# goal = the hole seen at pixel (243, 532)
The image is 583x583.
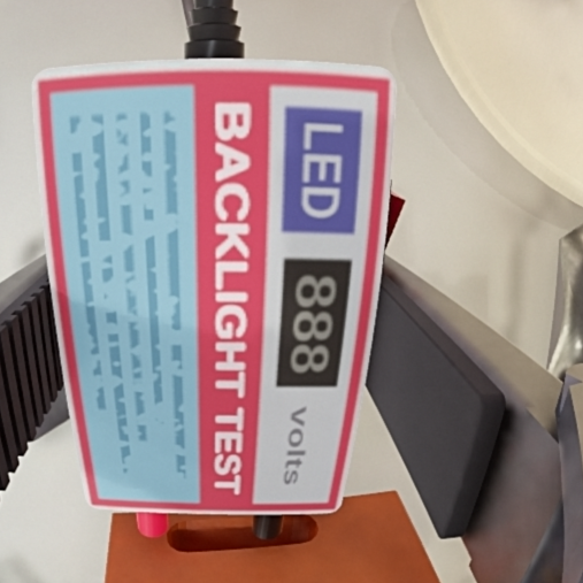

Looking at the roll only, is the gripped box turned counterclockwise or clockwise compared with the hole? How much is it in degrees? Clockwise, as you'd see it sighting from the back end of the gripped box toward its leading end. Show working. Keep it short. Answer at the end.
Across its leading end, its midline runs from x=138, y=525 to x=281, y=528
Matched to the hole, that would run from x=138, y=530 to x=280, y=523
So it's rolled about 5° clockwise
Final answer: clockwise, 5°
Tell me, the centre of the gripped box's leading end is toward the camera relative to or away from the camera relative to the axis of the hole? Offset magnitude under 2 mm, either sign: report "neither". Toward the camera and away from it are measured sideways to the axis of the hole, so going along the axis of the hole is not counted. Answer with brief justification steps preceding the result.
Leading end at x=209, y=528, hole at x=243, y=532
Gap along the axis ≈ 4.9 mm
Pushed straight in, it lands at x=210, y=540
Its miss has a component of 7.4 px toward the camera
Scale that way ≈ 2.69 px/mm
Offset = 7.4 / 2.69 = 2.8 mm
Final answer: toward
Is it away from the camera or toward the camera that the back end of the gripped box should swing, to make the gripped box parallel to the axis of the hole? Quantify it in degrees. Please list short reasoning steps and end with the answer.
If it were straight, the gripped box would be seen about 43° from end-on
It's seen about 42° from end-on
Its back end leans 43 - 42 = 1° toward the camera, so its leading end points away from the camera
Final answer: away, 1°
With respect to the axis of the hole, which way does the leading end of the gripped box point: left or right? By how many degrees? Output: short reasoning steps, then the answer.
Leading end at x=209, y=528
50 mm back along its center line: x=210, y=364
If it were straight, that would be at x=205, y=363
The difference has a component of 5.3 px right
At about 4.8 px/mm, that's 5.3 / 4.8 = 1.1 mm
Its back end leans asin(1.1 / 50) = 1° that way, so its leading end points left
Final answer: left, 1°
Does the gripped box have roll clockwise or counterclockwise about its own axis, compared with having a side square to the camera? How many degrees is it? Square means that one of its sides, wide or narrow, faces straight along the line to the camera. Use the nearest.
clockwise, 2°
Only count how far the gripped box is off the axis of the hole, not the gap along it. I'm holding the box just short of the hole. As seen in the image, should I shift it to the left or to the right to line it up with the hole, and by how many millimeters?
To the right, 8.9 mm
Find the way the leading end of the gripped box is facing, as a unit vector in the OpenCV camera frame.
[0.01, 0.90, 0.44]
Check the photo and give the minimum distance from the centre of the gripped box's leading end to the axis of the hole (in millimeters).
9.3 mm
